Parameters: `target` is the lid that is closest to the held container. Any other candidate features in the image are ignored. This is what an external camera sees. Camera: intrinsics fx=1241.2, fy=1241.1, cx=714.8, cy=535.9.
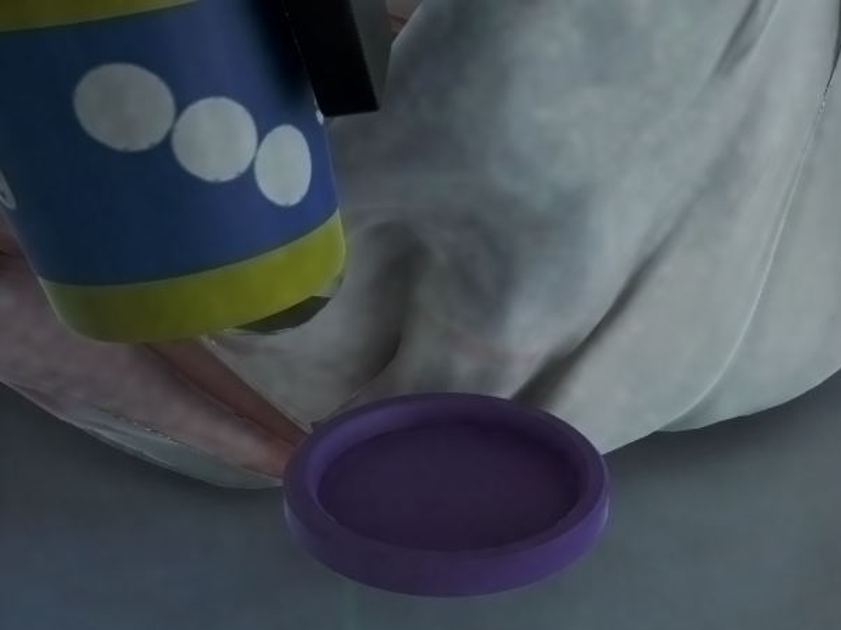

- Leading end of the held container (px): (208, 286)
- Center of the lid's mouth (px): (450, 468)
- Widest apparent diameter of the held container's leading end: 294 px
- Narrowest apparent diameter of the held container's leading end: 88 px
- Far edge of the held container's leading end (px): (219, 242)
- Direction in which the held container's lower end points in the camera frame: [0.09, 0.83, 0.55]
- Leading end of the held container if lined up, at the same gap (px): (452, 282)
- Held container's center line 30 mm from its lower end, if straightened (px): (182, 62)
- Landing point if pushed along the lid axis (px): (231, 482)
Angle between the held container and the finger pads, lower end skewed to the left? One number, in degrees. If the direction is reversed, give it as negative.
0
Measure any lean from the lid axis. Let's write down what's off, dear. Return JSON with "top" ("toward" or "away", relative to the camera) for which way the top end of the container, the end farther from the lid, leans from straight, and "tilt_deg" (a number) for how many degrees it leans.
{"top": "away", "tilt_deg": 6}
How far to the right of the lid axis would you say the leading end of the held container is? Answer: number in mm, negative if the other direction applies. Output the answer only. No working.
-33.1
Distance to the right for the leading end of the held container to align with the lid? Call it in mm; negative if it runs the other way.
33.1
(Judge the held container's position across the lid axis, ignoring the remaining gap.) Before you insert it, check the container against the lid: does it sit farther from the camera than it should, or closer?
Closer
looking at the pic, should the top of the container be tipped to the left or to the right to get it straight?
right
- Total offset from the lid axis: 33.1 mm
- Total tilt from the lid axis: 13°
